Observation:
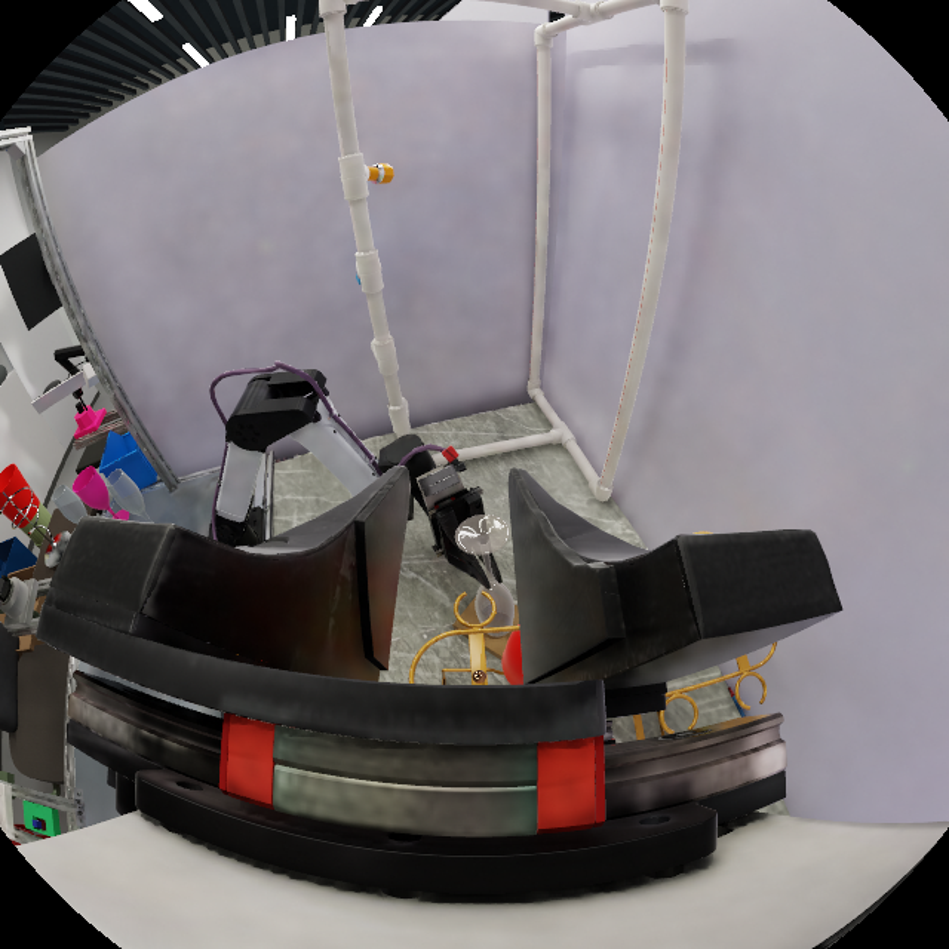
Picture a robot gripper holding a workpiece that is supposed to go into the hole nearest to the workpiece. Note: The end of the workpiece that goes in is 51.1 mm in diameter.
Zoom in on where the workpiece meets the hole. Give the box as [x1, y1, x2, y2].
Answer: [430, 530, 580, 680]
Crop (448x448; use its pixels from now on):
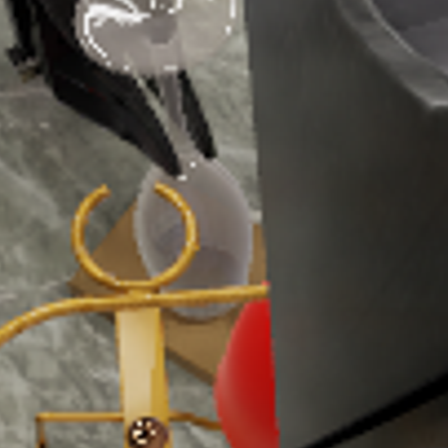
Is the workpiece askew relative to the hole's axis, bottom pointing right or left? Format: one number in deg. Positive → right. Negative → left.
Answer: 8
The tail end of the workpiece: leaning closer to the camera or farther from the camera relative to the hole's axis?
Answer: Farther
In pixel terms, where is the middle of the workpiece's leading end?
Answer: [203, 280]
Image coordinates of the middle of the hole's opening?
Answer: [195, 280]
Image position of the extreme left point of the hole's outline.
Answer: [146, 275]
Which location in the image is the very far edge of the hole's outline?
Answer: [199, 237]
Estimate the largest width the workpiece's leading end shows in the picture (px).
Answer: 91
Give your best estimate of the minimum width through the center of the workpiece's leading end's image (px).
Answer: 75
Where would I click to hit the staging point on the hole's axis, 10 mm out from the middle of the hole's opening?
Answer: [195, 273]
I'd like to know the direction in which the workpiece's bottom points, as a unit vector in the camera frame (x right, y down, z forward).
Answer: [0.12, 0.78, 0.62]
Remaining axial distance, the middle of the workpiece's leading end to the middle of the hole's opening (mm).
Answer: Can't tell exactly at this size: about 0 to 62 mm. A closer look would help.
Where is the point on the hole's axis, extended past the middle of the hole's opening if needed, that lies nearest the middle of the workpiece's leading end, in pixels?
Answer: [195, 275]
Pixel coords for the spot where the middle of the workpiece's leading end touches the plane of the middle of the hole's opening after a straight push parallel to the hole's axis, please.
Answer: [202, 285]
